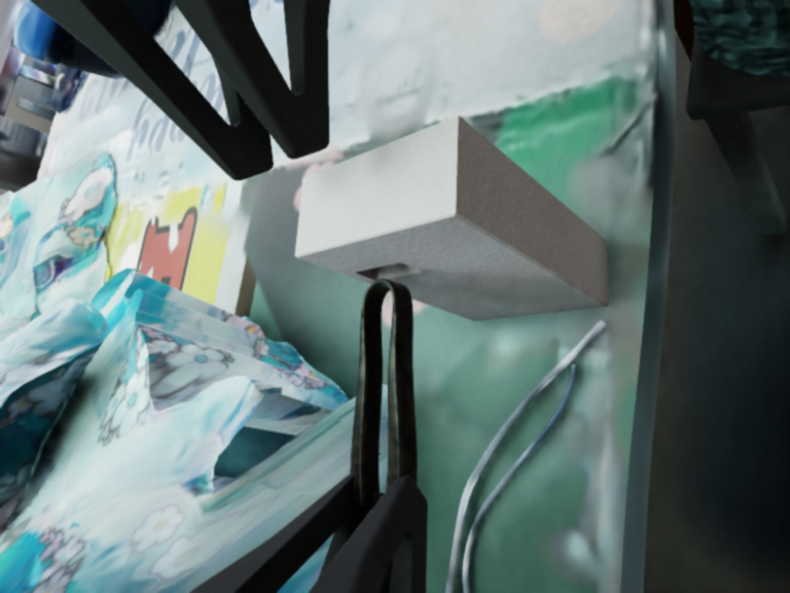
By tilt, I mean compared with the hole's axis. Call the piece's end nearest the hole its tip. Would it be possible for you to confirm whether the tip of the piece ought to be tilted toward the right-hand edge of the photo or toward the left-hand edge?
It ought to be tilted toward the right-hand edge.
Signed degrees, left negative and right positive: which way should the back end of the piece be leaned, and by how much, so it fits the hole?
-2°
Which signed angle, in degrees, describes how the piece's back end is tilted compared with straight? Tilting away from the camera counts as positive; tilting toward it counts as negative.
+2°
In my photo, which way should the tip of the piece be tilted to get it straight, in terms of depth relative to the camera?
Away from the camera
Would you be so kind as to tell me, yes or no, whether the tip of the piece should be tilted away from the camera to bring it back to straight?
Yes
